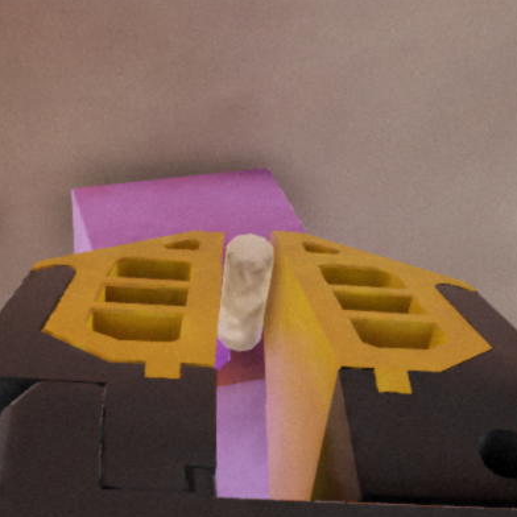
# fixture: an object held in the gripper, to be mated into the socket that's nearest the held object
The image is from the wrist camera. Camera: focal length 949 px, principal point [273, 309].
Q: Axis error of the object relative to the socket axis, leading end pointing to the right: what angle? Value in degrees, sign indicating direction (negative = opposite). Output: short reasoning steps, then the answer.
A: Leading end at [238, 337]
20 mm back along its center line: [249, 260]
If it were straight, that would be at [248, 248]
The difference has a component of 2.0 px to the right
At about 6.13 px/mm, that's 2.0 / 6.13 = 0.3 mm
Its tail end leans asin(0.3 / 20) = 1° that way, so its leading end points to the left
=> -1
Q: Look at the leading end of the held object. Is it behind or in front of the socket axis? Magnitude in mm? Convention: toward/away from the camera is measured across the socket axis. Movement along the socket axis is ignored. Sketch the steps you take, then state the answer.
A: Leading end at [238, 337], socket at [196, 349]
Gap along the axis ≈ 4.4 mm
Pushed straight in, it lands at [236, 355]
Its miss has a component of 1.9 px toward the viewer
Scale that way ≈ 3.84 px/mm
Offset = 1.9 / 3.84 = 0.5 mm
=> 0.5 mm in front
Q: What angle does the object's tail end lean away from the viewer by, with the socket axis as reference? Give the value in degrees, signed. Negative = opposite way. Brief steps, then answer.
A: Leading end at [238, 337]
20 mm back along its center line: [249, 260]
If it were straight, that would be at [248, 248]
The difference has a component of 10.4 px toward the viewer
At about 3.77 px/mm, that's 10.4 / 3.77 = 2.8 mm
Its tail end leans asin(2.8 / 20) = 8° that way, so its leading end points away from the viewer
=> -8
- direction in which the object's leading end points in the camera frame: [-0.11, 0.65, 0.75]
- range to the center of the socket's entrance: 17.2 cm
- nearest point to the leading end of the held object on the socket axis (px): [198, 332]
